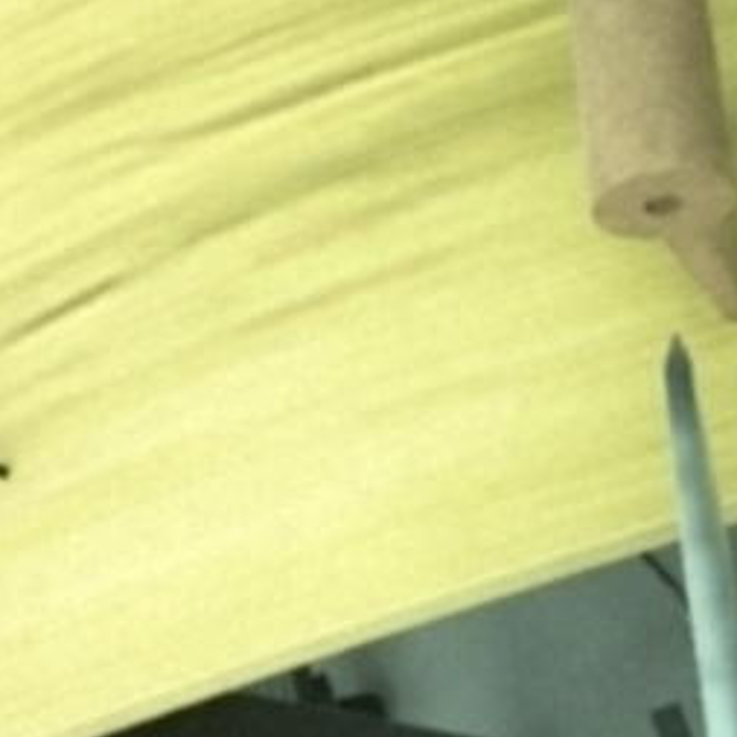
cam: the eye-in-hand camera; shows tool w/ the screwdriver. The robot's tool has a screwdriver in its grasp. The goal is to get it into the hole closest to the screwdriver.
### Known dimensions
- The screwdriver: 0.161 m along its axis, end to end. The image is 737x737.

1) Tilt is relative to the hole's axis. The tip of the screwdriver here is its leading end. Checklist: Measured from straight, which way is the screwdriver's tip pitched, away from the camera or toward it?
The tip is pitched 10° away from the camera.
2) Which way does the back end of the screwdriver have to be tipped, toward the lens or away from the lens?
Away from the lens
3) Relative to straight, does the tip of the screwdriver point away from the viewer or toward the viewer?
away
